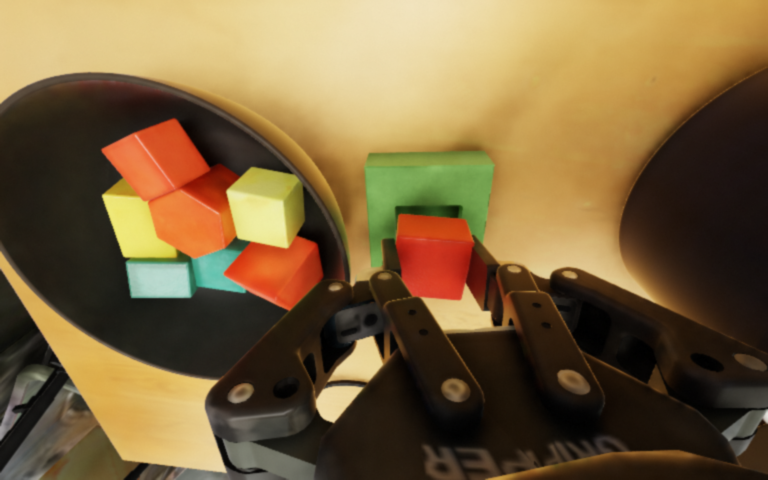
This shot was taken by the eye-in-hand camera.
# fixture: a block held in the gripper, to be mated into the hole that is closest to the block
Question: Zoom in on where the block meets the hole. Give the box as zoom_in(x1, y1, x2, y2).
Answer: zoom_in(370, 160, 500, 290)
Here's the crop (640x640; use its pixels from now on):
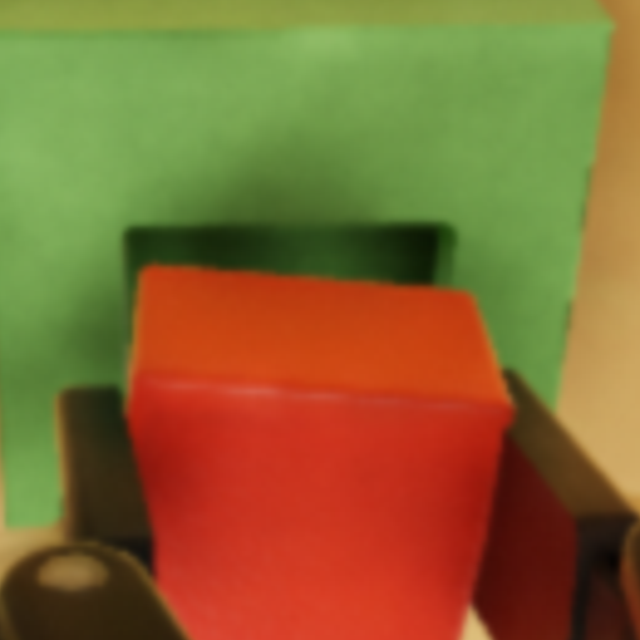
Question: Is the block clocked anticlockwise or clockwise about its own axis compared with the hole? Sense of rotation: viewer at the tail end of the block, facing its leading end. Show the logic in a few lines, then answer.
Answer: Across its leading end, its midline runs from [126, 401] to [447, 429]
Matched to the hole, that would run from [126, 414] to [449, 416]
So it's rolled about 5° clockwise
So: clockwise
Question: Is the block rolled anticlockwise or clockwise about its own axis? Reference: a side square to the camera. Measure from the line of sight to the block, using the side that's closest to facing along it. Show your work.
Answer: Across its leading end, its midline runs from [126, 401] to [447, 429]
Square to the camera, that would run from [127, 431] to [449, 398]
So it's rolled about 12° clockwise
So: clockwise
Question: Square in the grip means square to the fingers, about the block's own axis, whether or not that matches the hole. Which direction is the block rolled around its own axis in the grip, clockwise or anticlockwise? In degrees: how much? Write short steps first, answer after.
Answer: Across its leading end, its midline runs from [126, 401] to [447, 429]
Square in the fingers, that would run from [126, 413] to [448, 417]
So it's rolled about 5° clockwise
So: 5 degrees clockwise
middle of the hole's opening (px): [282, 365]
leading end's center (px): [286, 415]
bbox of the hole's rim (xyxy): [121, 222, 457, 493]
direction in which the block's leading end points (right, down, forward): [0.07, -0.49, 0.87]
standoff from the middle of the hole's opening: 8.6 mm
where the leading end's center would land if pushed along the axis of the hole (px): [282, 376]
